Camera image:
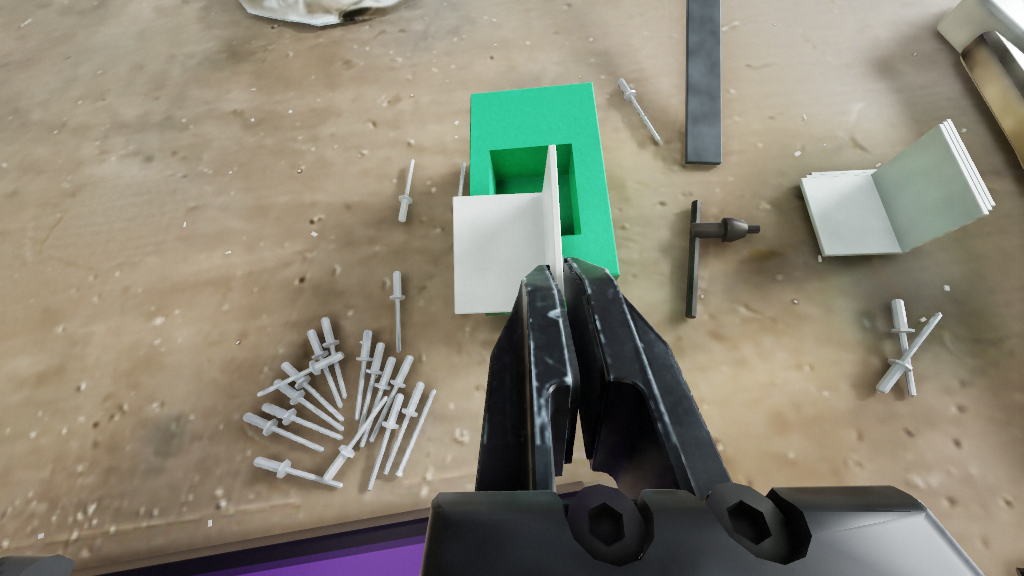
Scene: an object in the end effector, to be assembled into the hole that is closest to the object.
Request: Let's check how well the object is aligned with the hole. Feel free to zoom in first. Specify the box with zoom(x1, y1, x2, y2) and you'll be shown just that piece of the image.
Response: zoom(170, 0, 680, 510)
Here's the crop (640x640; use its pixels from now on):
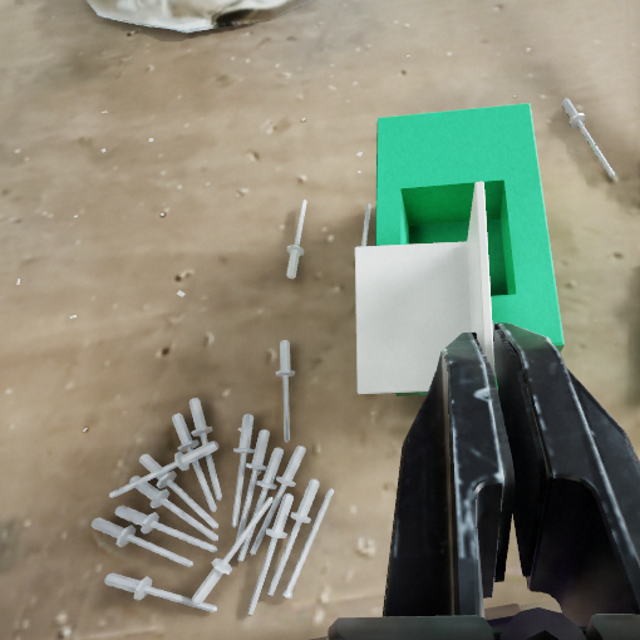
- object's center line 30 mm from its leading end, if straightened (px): (401, 258)
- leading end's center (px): (417, 317)
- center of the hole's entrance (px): (455, 238)
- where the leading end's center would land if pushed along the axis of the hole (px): (419, 327)
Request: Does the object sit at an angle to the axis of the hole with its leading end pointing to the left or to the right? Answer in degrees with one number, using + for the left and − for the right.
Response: 2
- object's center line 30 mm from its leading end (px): (409, 285)
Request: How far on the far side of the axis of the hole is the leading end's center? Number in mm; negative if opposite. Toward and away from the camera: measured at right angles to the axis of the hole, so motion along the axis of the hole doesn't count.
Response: -29
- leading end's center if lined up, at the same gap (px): (454, 224)
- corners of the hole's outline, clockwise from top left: (400, 188), (504, 179), (516, 294), (401, 302)
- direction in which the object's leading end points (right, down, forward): [0.03, 0.13, 0.99]
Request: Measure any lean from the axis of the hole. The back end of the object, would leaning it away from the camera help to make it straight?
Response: Yes
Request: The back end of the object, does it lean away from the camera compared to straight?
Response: No
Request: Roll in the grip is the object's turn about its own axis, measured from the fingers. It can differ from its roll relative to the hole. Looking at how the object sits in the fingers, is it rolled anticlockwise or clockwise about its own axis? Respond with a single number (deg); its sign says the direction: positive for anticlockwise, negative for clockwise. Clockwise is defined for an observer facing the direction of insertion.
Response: 1
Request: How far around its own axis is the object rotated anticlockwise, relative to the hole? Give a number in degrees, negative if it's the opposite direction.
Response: 0
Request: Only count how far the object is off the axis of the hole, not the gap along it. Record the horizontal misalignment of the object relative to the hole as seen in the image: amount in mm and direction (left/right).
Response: 14 mm left
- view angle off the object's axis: 14°
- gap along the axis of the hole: 7 mm
